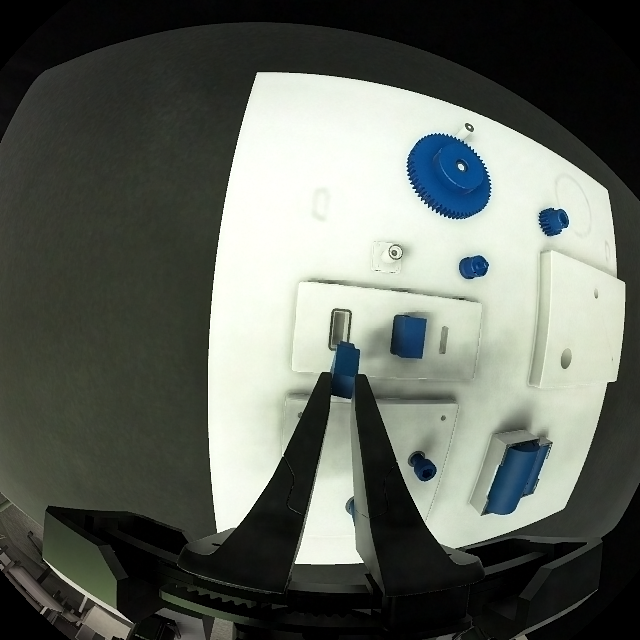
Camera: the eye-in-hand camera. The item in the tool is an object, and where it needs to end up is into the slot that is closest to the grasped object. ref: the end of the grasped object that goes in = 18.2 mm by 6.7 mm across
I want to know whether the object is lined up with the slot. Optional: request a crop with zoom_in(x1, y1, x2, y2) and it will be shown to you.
zoom_in(260, 310, 400, 450)
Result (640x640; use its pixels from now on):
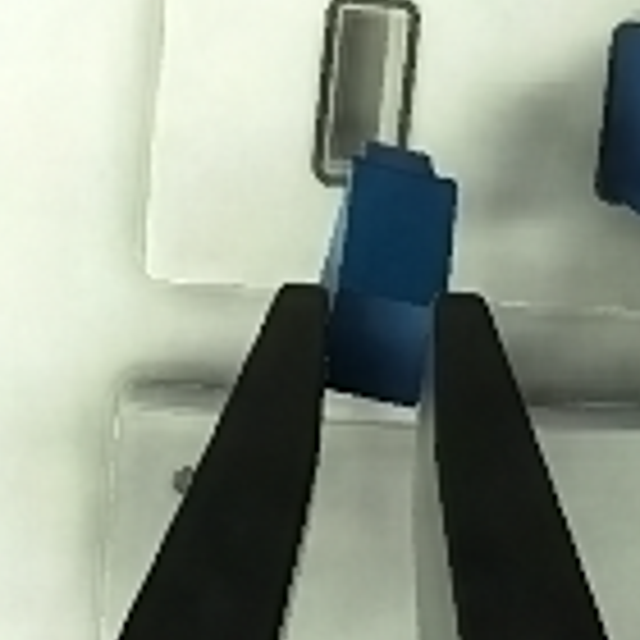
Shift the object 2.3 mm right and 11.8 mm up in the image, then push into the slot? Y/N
No. Tilt the object's back end 7.5° right and 11.8° up in the image, pivoting on its leading end. Roll it 8.0° counterclockwise, as seen from its back end. Then make that move, and guide it straight in.
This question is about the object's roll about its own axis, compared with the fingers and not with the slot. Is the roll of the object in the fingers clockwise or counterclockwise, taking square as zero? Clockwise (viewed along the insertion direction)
Clockwise
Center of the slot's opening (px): (366, 91)
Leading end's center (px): (376, 229)
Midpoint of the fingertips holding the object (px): (366, 308)
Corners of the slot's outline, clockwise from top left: (342, 7), (405, 13), (389, 175), (327, 170)
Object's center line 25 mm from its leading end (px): (377, 345)
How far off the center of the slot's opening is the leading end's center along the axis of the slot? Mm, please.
Can't tell exactly from nearly end-on: probably 12 to 28 mm. A look from the side would settle it.
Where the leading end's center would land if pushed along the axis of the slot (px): (347, 189)
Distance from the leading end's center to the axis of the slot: 12.0 mm
